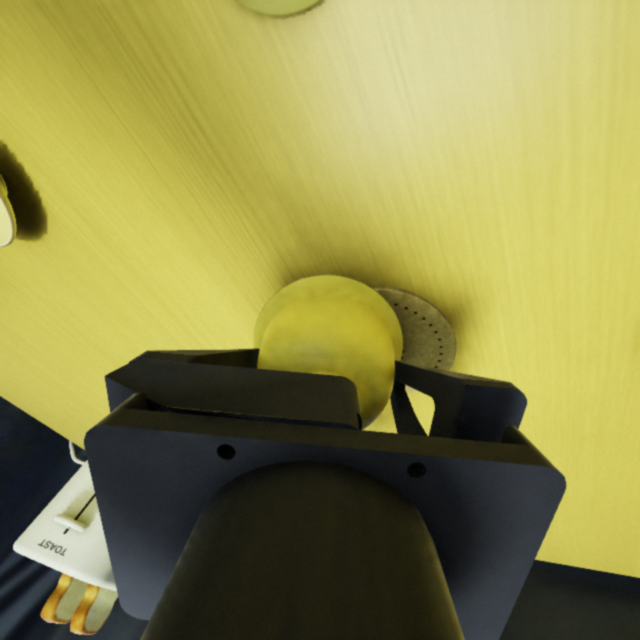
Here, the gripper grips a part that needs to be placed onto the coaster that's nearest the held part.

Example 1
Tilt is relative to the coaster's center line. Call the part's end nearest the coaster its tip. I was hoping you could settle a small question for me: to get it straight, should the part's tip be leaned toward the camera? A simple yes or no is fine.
Yes

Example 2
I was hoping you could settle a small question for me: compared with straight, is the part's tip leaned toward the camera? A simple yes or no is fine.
No

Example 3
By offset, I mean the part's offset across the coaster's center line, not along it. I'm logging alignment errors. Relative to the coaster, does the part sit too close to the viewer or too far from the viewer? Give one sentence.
It sits too close to the viewer.

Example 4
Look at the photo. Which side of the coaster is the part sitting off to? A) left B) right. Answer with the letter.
A

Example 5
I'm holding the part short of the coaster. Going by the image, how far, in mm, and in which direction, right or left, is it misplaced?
32 mm, left

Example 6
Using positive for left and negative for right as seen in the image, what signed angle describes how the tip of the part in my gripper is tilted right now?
10°
